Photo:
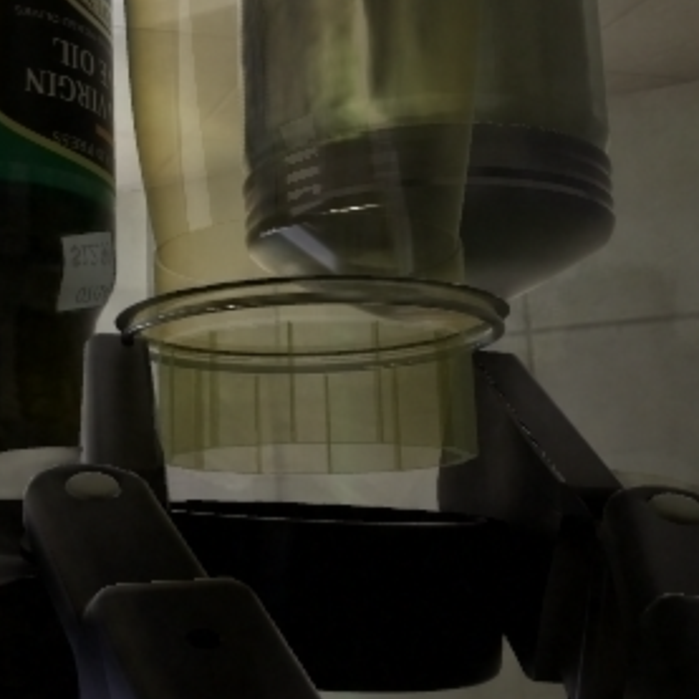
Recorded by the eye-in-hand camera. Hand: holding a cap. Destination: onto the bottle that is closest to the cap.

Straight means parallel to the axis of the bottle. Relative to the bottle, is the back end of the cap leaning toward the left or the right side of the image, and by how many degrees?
Toward the left side, 4 degrees
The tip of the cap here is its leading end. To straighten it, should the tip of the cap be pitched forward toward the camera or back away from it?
The tip should be pitched back away from the camera.
